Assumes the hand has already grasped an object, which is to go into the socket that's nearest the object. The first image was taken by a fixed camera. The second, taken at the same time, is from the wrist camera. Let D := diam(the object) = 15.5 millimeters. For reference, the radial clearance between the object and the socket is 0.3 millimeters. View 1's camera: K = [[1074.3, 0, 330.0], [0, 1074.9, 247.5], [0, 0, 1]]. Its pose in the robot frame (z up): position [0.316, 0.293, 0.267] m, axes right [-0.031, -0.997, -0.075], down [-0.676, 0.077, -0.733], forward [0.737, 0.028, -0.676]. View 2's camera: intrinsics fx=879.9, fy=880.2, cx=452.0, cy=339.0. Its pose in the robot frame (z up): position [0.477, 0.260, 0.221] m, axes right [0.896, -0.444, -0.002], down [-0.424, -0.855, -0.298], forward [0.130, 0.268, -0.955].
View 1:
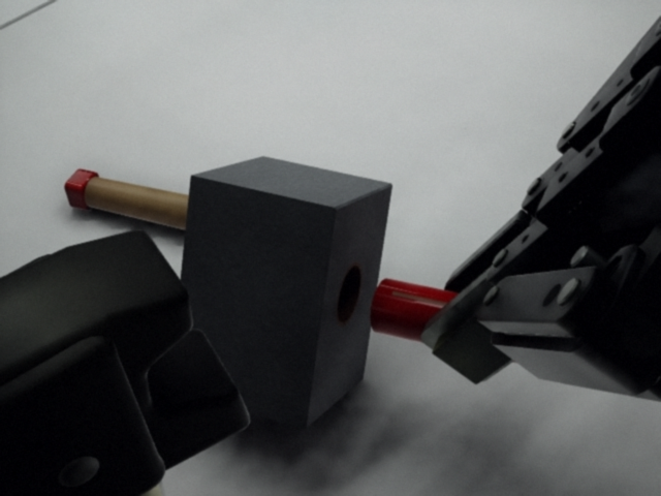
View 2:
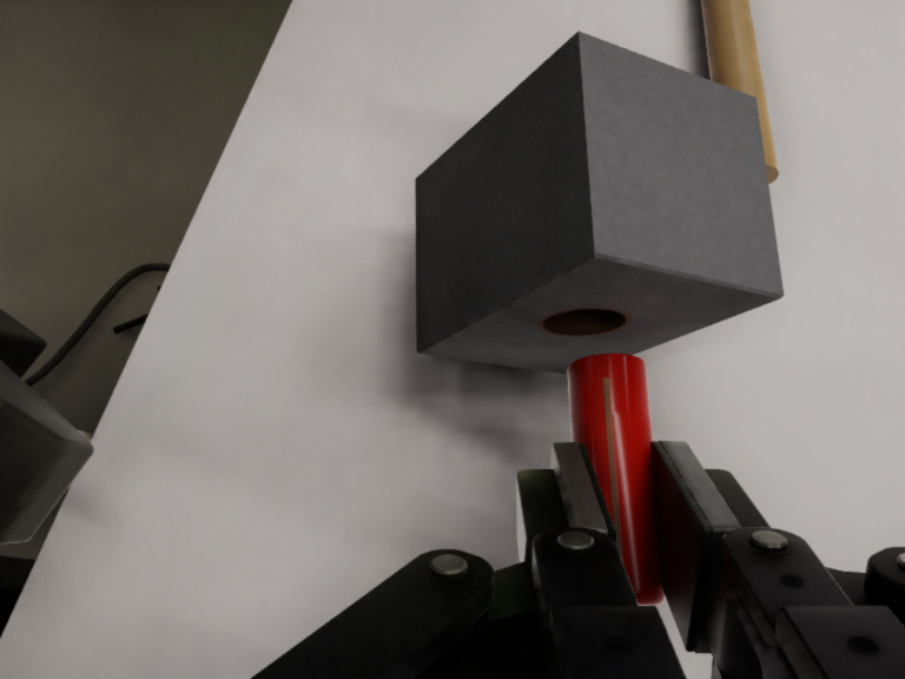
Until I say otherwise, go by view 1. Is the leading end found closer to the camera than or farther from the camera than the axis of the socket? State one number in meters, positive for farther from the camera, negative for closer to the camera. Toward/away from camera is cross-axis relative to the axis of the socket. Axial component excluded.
+0.008
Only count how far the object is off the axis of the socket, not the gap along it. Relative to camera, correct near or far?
Near
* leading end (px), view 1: (380, 305)
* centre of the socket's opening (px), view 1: (349, 294)
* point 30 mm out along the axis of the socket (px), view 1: (454, 320)
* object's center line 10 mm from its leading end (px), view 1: (414, 312)
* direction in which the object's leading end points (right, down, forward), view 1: [-0.90, -0.18, 0.39]
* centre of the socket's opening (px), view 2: (584, 322)
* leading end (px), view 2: (606, 365)
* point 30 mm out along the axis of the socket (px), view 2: (594, 477)
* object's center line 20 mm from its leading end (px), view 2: (613, 464)
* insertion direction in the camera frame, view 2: [-0.02, -0.95, 0.30]
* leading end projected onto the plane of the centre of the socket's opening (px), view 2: (603, 332)
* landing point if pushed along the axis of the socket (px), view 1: (357, 299)
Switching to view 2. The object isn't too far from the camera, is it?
Yes, it is.
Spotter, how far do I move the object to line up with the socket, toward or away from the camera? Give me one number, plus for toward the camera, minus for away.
+7 mm
